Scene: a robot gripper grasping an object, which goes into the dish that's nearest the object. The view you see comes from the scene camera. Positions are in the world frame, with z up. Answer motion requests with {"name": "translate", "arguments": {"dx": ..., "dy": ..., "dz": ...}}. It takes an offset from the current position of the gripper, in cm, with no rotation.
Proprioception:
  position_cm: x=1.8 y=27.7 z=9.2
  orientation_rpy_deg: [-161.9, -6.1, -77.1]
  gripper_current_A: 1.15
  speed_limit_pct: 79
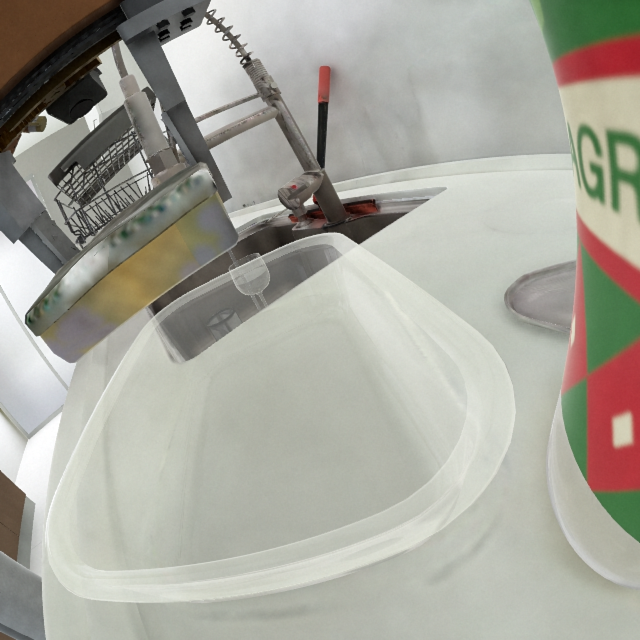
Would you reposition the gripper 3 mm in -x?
{"name": "translate", "arguments": {"dx": -0.3, "dy": 0.0, "dz": 0.0}}

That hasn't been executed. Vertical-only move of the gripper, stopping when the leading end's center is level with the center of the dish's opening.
{"name": "translate", "arguments": {"dx": 0.0, "dy": 0.0, "dz": -3.6}}
